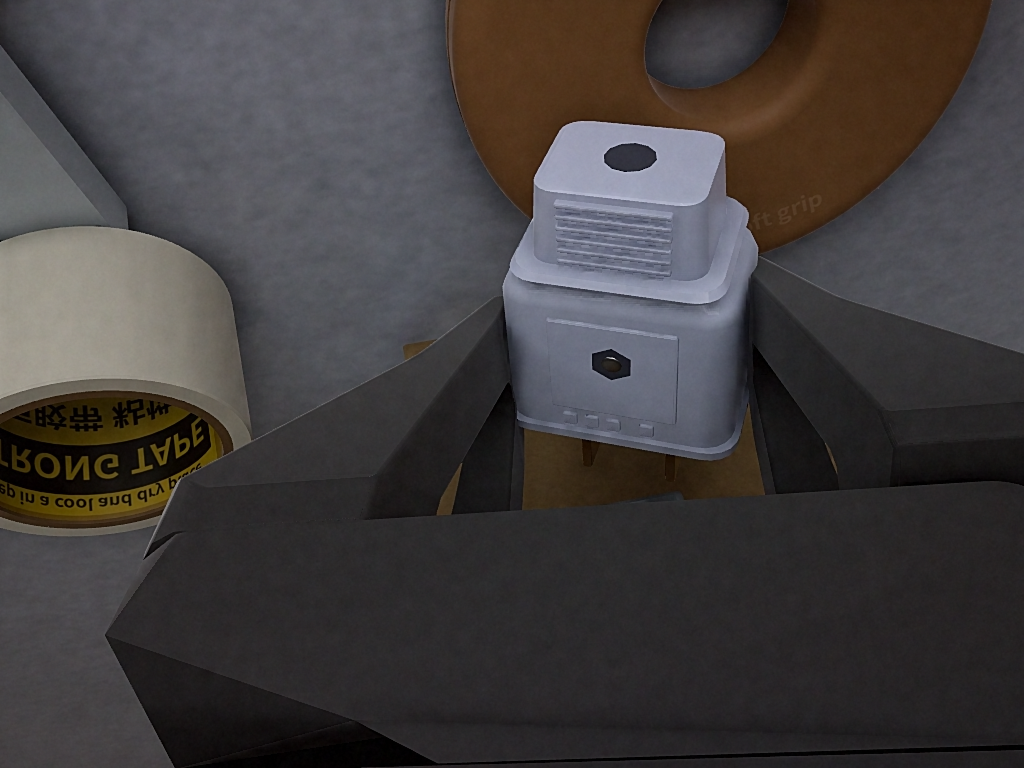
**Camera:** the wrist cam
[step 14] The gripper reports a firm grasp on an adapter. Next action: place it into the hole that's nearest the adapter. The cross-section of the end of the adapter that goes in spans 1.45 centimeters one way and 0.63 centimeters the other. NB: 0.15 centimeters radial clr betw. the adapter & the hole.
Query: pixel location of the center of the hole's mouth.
(630, 524)
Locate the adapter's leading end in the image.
(632, 460)
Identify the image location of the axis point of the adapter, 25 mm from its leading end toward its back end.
(631, 340)
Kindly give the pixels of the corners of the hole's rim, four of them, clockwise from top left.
(570, 513), (674, 494), (691, 536), (584, 557)
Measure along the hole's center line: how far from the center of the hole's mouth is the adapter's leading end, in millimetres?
11.6 mm
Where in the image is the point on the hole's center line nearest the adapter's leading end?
(630, 475)
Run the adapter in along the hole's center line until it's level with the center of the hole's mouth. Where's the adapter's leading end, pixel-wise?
(632, 510)
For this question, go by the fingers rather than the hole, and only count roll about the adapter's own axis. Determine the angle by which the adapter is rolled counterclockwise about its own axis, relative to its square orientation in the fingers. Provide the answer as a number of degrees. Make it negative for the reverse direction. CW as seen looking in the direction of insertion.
-16
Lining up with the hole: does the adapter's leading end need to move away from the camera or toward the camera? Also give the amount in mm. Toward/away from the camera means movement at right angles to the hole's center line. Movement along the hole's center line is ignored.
3.2 mm toward
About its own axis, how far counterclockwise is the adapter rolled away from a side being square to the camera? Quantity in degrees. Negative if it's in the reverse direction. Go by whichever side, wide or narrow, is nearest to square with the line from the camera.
-14
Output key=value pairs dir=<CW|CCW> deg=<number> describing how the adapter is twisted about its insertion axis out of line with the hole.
dir=CW deg=29
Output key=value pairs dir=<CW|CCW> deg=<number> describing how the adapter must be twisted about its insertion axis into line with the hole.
dir=CCW deg=29
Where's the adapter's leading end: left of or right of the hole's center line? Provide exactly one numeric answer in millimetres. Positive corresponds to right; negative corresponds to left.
0.2
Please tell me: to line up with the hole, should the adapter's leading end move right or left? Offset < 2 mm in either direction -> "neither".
neither
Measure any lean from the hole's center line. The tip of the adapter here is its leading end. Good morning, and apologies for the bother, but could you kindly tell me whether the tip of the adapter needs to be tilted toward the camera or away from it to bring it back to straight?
Toward
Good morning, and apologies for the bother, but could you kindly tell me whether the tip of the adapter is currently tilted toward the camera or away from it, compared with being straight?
Away
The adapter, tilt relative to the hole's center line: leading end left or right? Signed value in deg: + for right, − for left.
1
